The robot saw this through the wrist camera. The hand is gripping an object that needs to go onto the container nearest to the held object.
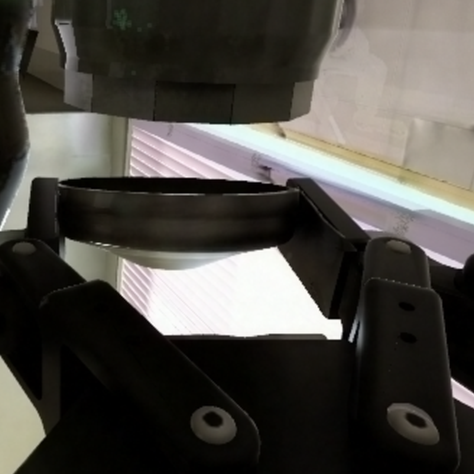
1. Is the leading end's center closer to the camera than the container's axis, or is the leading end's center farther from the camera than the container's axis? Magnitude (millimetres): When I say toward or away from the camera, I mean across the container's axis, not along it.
Can't tell exactly from this view: somewhere between 2.0 mm closer and 9.0 mm farther. A closer look or another angle would help.
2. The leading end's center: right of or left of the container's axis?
left
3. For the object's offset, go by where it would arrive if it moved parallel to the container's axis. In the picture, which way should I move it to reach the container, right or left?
right
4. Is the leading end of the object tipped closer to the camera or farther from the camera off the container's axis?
farther
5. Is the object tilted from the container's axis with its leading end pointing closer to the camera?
no
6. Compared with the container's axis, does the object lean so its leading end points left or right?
left
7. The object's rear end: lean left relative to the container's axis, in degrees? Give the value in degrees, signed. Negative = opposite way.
-3
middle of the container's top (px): [182, 104]
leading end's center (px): [171, 184]
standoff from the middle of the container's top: 23.1 mm
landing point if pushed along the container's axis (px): [178, 100]
